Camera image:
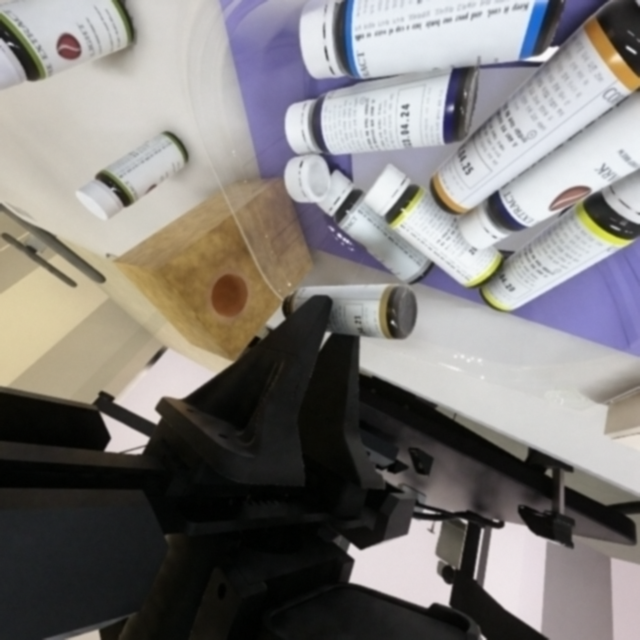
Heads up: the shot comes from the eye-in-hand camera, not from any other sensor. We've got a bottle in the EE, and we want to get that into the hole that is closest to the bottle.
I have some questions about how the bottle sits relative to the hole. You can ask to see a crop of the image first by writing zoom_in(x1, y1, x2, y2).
zoom_in(140, 180, 490, 530)
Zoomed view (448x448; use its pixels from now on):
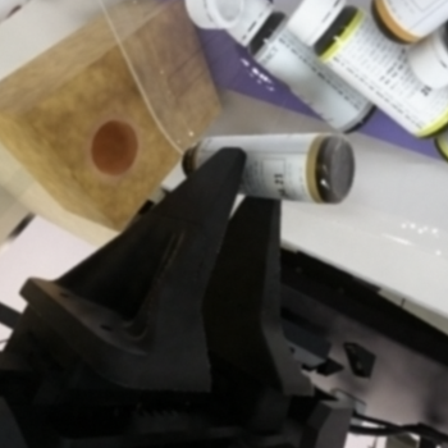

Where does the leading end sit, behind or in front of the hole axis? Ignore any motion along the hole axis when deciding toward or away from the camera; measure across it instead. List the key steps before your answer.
Leading end at (195, 163), hole at (116, 148)
Gap along the axis ≈ 35.5 mm
Pushed straight in, it lands at (140, 151)
Its miss has a component of 24.3 px away from the viewer
Scale that way ≈ 1.58 px/mm
Offset = 24.3 / 1.58 = 15.4 mm
Answer: Behind

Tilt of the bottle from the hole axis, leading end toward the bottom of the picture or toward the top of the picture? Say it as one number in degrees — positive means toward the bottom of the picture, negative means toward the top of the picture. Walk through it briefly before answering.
Leading end at (195, 163)
50 mm back along its center line: (289, 167)
If it were straight, that would be at (297, 186)
The difference has a component of 15.9 px toward the top of the picture
At about 2.7 px/mm, that's 15.9 / 2.7 = 5.9 mm
Its back end leans asin(5.9 / 50) = 7° that way, so its leading end points toward the bottom of the picture
Answer: 7

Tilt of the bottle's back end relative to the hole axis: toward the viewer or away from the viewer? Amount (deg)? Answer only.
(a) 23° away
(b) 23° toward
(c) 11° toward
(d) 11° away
c

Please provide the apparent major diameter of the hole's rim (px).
57

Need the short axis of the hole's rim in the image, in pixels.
46

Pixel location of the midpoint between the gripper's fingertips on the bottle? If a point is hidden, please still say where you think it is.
(250, 164)
